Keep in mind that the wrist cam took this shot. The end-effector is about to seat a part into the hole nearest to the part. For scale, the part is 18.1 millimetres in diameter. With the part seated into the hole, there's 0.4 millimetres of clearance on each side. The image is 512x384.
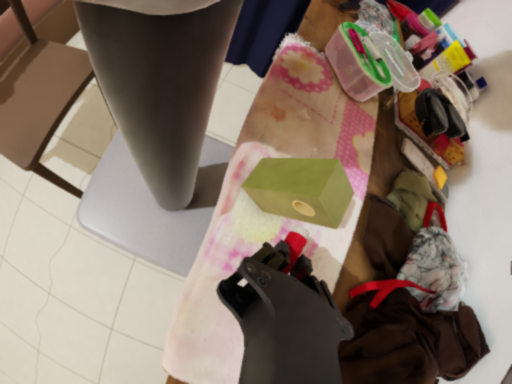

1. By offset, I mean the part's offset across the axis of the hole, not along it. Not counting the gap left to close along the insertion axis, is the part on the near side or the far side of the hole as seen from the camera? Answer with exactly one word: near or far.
far

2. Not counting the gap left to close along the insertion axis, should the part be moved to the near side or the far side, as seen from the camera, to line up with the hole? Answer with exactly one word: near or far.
near

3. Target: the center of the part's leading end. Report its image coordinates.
(302, 229)

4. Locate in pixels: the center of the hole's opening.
(303, 208)

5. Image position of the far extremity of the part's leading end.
(300, 232)

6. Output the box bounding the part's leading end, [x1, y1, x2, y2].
[294, 225, 309, 234]

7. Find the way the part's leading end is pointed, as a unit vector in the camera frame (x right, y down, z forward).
[0.53, -0.76, 0.36]

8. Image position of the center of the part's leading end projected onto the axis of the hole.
(294, 223)

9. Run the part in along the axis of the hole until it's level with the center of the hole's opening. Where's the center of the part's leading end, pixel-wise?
(310, 215)
